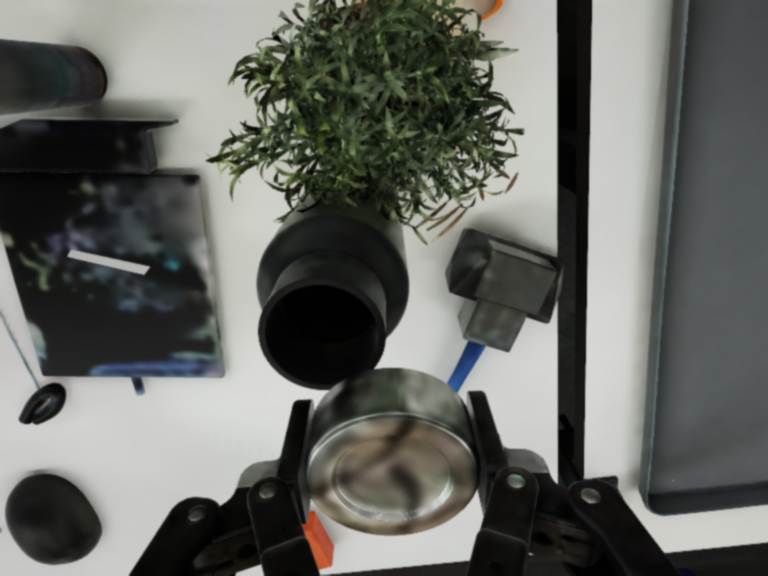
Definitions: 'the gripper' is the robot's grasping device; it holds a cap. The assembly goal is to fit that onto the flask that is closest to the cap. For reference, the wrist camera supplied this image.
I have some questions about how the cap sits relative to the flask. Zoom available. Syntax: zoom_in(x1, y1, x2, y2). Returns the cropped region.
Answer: zoom_in(200, 180, 590, 570)
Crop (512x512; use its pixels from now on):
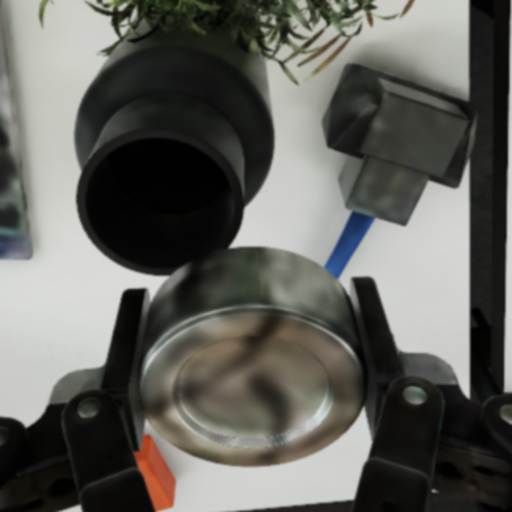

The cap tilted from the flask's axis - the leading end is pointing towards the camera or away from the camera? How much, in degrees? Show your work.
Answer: If it were straight, the cap would be seen about 39° from end-on
It's seen about 45° from end-on
Its back end leans 45 - 39 = 6° away from the camera, so its leading end points towards the camera
Answer: towards, 6°

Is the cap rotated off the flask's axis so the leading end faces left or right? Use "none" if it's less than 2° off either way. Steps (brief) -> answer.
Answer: Leading end at (251, 328)
20 mm back along its center line: (252, 386)
If it were straight, that would be at (252, 381)
The difference has a component of 1.2 px right
At about 4.03 px/mm, that's 1.2 / 4.03 = 0.3 mm
Its back end leans asin(0.3 / 20) = 1° that way, so its leading end points left
Answer: none

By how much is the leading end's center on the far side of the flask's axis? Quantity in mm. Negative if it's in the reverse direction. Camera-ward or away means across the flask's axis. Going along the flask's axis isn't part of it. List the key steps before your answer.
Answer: Leading end at (251, 328), flask at (160, 206)
Gap along the axis ≈ 23.8 mm
Pushed straight on, it lands at (249, 277)
Its miss has a component of 64.3 px away from the camera
Scale that way ≈ 2.86 px/mm
Offset = 64.3 / 2.86 = 22.5 mm
Answer: +22.5
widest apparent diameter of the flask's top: 169 px
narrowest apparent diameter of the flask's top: 146 px
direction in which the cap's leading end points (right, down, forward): [-0.01, -0.48, 0.88]
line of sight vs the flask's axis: 29°
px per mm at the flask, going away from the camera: 3.0
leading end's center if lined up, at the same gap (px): (150, 250)
